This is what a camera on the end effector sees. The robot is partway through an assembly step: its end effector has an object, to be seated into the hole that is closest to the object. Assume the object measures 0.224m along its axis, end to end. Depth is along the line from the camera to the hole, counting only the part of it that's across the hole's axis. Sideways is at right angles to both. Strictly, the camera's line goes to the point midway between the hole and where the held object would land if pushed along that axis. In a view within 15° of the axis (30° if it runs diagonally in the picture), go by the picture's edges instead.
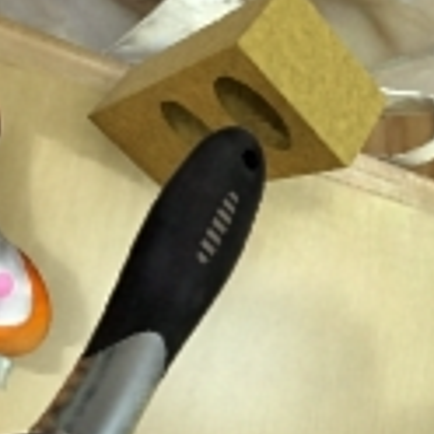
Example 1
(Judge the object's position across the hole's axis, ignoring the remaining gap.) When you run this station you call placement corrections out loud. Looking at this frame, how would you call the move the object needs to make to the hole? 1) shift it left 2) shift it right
1
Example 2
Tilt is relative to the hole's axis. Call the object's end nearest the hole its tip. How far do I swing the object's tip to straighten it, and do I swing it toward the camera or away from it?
13°, toward the camera
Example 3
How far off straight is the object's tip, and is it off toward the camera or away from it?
13°, away from the camera
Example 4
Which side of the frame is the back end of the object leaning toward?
Right
